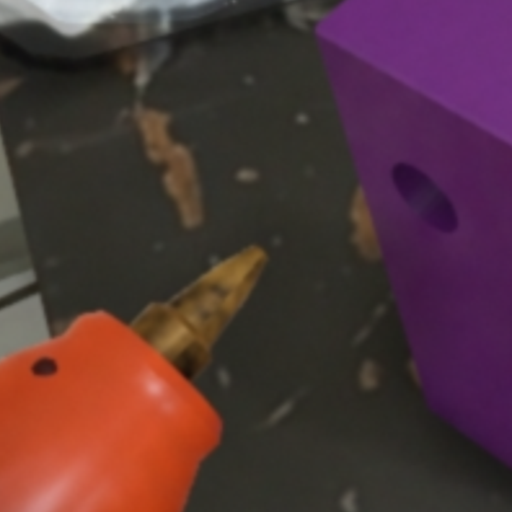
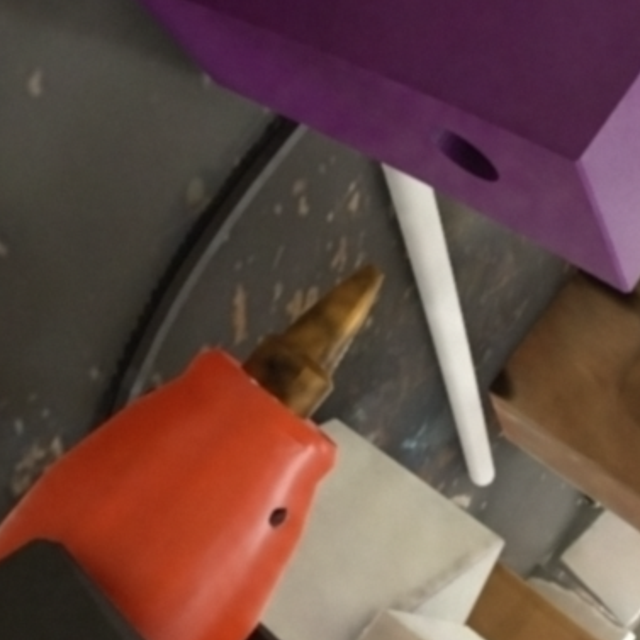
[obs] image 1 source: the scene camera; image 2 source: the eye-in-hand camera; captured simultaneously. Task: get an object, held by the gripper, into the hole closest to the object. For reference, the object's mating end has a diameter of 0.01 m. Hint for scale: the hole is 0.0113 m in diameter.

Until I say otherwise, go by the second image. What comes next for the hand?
Tilt the object's tail end 3.0° to the right and 2.0° toward the viewer, pivoting on its leading end. Move the object 9 mm away from the viewer. Then push it straight in.
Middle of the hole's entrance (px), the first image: x=424, y=198
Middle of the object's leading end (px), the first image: x=261, y=251
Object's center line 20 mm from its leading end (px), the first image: x=146, y=367
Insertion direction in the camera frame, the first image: [0.68, -0.69, 0.26]
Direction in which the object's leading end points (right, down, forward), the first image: [0.66, -0.72, 0.20]
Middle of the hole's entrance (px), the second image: x=462, y=154
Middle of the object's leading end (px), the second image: x=376, y=269
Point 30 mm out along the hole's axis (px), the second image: x=325, y=338
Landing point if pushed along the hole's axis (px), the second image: x=475, y=136
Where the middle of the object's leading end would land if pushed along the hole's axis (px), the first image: x=374, y=145

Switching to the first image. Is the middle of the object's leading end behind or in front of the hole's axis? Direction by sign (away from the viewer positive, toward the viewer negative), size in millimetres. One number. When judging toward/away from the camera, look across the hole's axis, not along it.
0
